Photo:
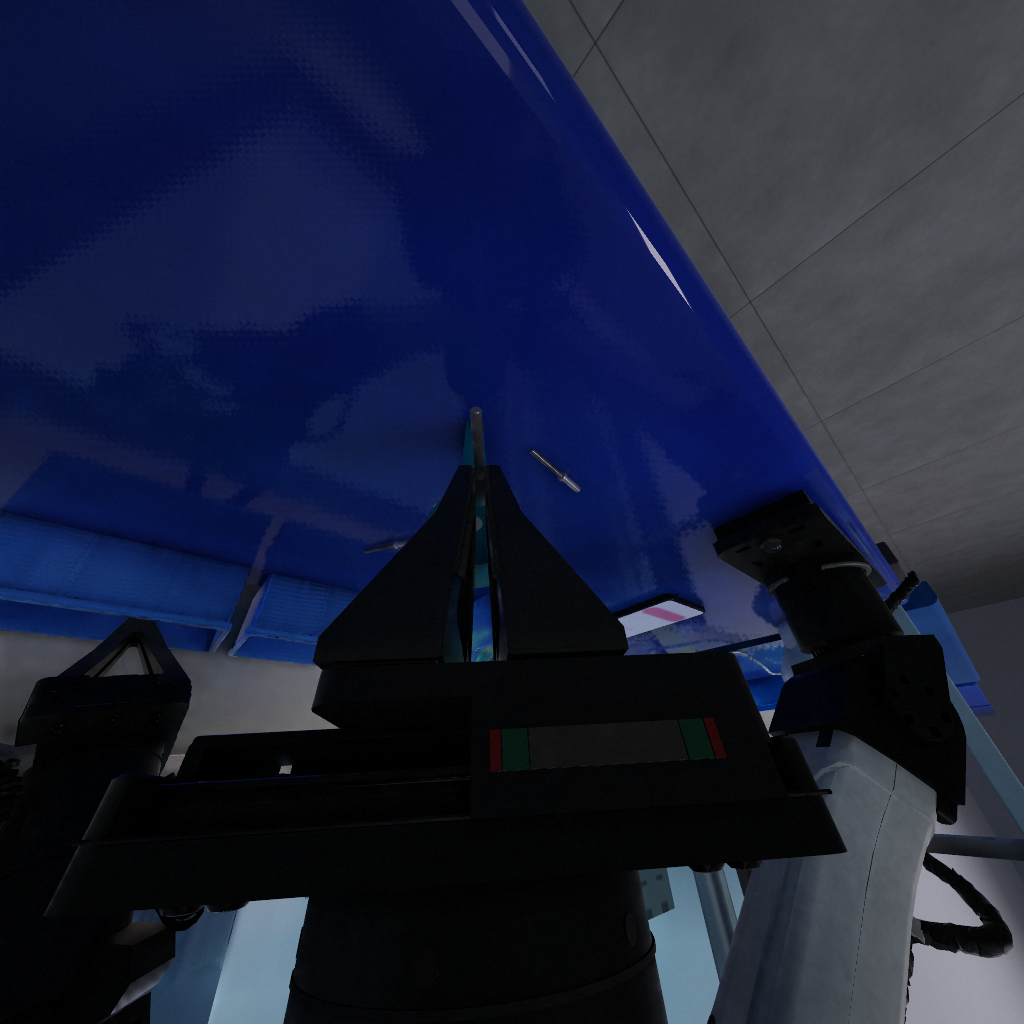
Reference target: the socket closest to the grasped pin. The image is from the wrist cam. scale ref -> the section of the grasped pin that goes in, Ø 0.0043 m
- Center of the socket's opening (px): [473, 523]
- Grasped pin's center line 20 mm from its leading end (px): [479, 471]
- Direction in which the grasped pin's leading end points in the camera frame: [-0.04, 0.51, 0.86]
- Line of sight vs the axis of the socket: 33°
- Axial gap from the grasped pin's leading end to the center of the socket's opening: 15 mm
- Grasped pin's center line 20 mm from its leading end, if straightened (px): [480, 468]
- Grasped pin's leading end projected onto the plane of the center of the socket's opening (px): [481, 525]
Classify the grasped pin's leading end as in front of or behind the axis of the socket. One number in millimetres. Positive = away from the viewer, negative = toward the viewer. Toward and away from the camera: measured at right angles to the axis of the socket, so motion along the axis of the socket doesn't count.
-1
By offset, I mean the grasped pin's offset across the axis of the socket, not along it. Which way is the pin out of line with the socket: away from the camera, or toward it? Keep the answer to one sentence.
It is out of line toward the camera.
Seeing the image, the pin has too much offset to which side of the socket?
The right
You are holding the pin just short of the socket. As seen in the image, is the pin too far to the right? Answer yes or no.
Yes
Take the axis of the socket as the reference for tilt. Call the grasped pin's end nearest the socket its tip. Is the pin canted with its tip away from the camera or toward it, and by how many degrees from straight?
Tip away from the camera, 4°
